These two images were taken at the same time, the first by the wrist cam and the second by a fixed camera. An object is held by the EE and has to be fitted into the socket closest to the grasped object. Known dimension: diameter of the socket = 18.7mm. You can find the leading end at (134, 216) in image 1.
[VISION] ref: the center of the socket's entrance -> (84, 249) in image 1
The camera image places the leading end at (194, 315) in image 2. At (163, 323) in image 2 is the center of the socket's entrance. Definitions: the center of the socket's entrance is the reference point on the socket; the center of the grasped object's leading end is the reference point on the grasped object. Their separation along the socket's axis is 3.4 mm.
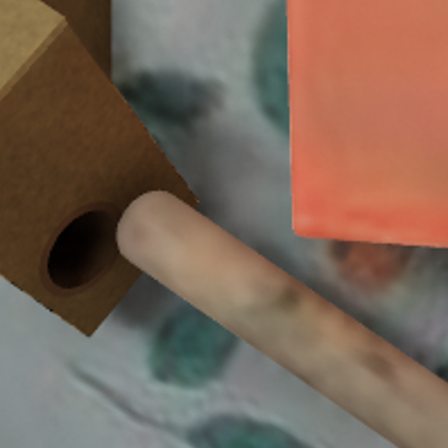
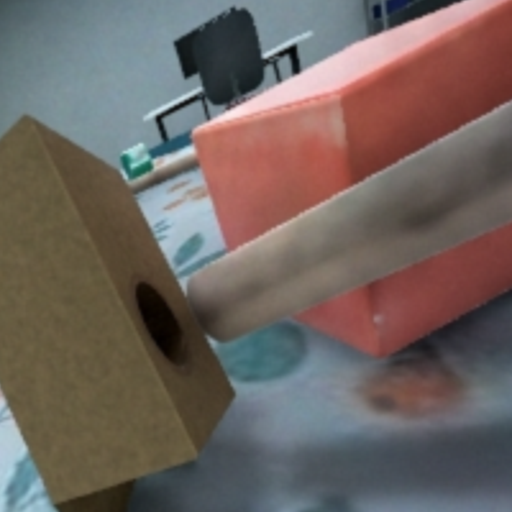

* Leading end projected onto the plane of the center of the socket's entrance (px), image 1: (122, 207)
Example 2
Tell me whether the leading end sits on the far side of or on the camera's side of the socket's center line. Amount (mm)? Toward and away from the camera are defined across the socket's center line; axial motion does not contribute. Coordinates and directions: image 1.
Far side, 2 mm
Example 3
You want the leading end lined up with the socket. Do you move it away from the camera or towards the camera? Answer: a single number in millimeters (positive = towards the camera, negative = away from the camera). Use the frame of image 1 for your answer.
2
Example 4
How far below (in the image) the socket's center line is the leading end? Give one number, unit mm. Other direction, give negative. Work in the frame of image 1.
-12
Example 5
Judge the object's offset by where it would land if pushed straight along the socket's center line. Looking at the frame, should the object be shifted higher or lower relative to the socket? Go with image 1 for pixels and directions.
Lower
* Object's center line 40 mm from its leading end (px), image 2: (405, 213)
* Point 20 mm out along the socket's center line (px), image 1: (159, 301)
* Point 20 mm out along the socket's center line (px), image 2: (261, 271)
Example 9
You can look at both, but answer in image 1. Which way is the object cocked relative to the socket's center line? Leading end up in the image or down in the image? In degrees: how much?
0 degrees
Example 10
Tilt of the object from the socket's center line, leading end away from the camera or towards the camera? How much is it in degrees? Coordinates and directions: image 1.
Towards, 1 degree
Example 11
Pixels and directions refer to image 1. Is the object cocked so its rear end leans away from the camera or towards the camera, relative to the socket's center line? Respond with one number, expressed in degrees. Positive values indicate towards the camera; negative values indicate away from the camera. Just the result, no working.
-1
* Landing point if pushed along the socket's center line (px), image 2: (181, 322)
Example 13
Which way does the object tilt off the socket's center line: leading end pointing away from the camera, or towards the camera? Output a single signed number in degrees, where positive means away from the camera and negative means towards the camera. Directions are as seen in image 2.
0
